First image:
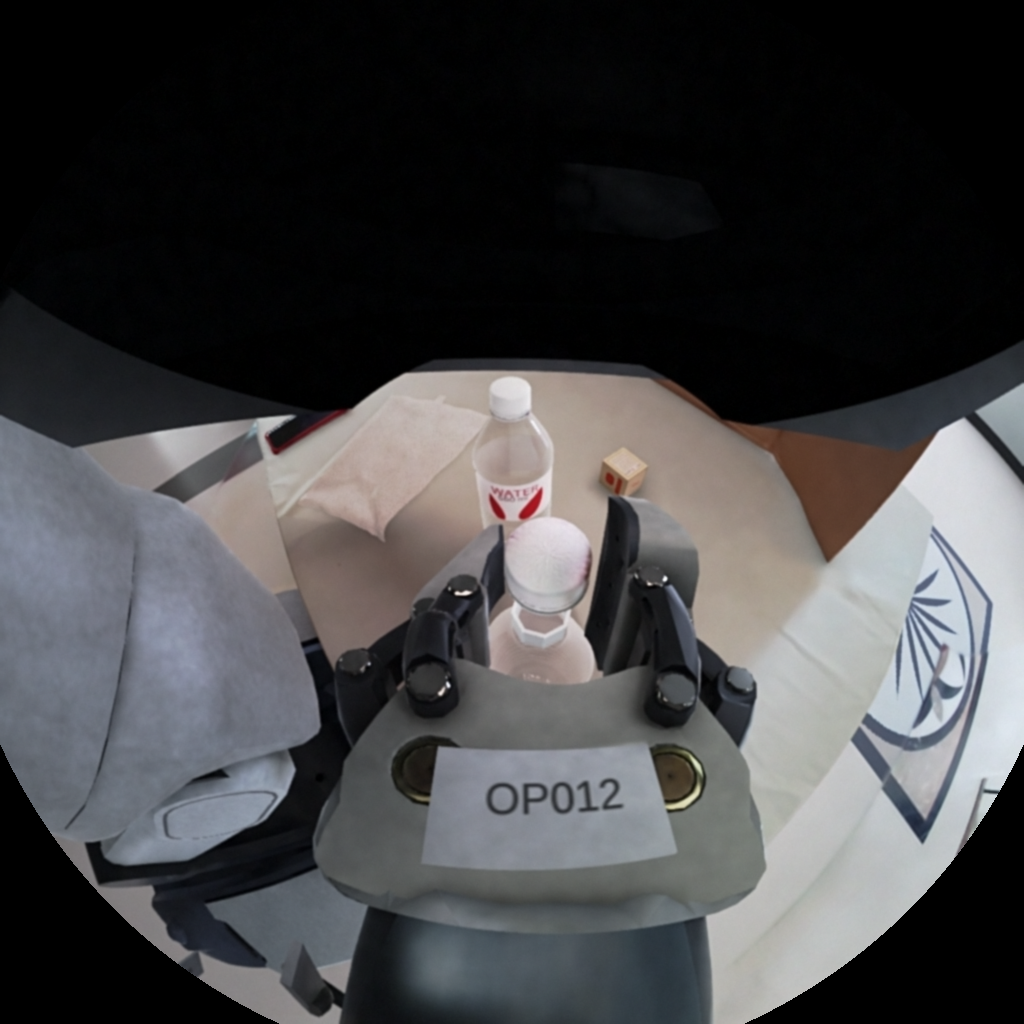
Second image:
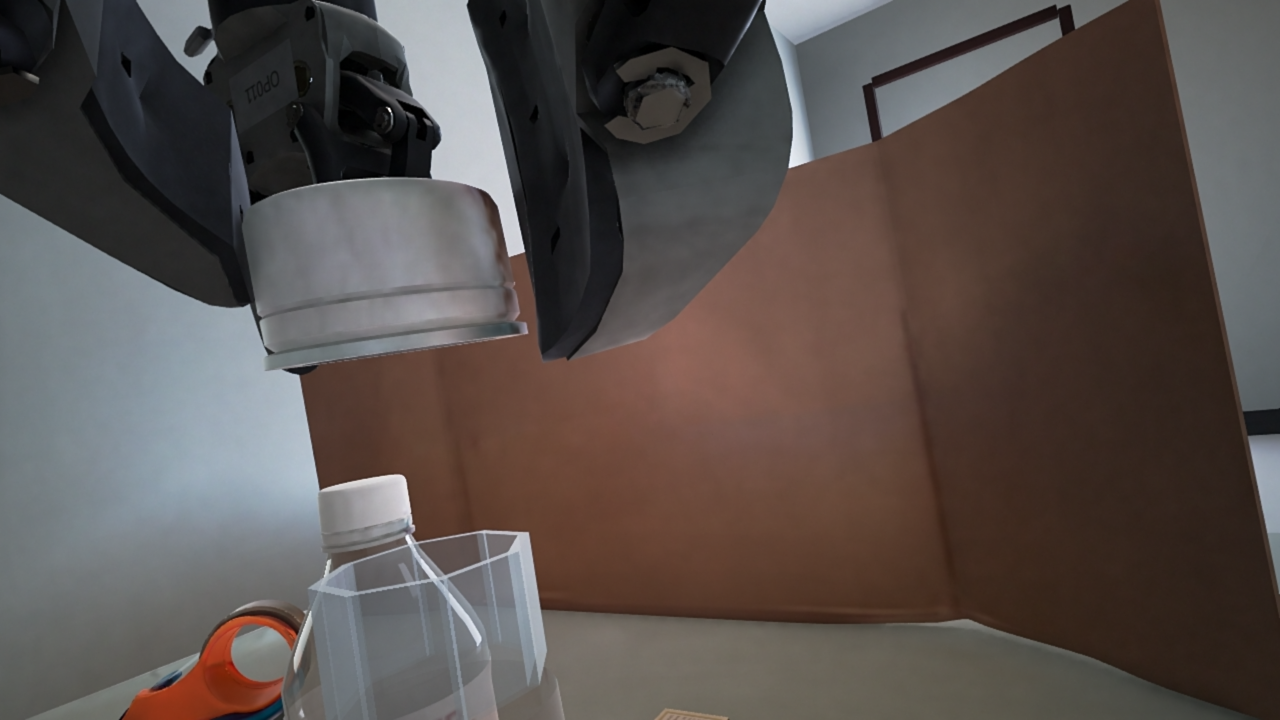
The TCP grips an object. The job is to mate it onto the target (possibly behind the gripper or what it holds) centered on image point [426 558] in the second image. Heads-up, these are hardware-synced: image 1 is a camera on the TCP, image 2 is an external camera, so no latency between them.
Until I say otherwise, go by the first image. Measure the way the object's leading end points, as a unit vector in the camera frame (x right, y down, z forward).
[0.04, 0.54, 0.84]

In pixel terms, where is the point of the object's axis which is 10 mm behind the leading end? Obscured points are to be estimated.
(548, 564)

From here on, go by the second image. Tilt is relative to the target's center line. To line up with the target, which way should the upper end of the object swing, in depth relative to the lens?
Away from the lens

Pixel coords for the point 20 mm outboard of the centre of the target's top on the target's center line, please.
(403, 405)

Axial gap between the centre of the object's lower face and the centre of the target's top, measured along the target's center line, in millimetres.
27 mm

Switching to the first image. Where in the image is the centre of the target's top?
(541, 609)

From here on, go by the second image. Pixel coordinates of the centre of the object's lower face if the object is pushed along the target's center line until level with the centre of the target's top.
(434, 551)

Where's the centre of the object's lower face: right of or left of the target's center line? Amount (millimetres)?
1 mm right

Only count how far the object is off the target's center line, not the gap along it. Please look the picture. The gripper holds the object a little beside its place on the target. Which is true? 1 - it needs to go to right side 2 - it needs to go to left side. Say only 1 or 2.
2

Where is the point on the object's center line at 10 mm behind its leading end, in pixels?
(392, 277)

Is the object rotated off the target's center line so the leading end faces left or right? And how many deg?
1 degree right

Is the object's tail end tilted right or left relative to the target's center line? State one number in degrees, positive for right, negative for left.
-1

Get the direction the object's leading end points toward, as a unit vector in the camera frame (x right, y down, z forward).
[0.14, 0.99, 0.05]

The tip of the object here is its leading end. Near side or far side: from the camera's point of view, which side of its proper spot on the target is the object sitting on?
Far side

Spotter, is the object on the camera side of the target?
No

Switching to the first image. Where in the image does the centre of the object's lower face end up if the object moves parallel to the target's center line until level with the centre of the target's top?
(544, 603)

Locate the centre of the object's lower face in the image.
(547, 575)

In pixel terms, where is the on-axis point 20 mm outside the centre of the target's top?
(543, 589)

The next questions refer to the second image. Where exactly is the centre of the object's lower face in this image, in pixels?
(404, 351)

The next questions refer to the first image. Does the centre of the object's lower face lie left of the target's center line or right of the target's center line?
right

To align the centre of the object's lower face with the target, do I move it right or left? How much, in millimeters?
1 mm left

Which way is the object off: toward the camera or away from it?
Away from the camera, 3 mm.
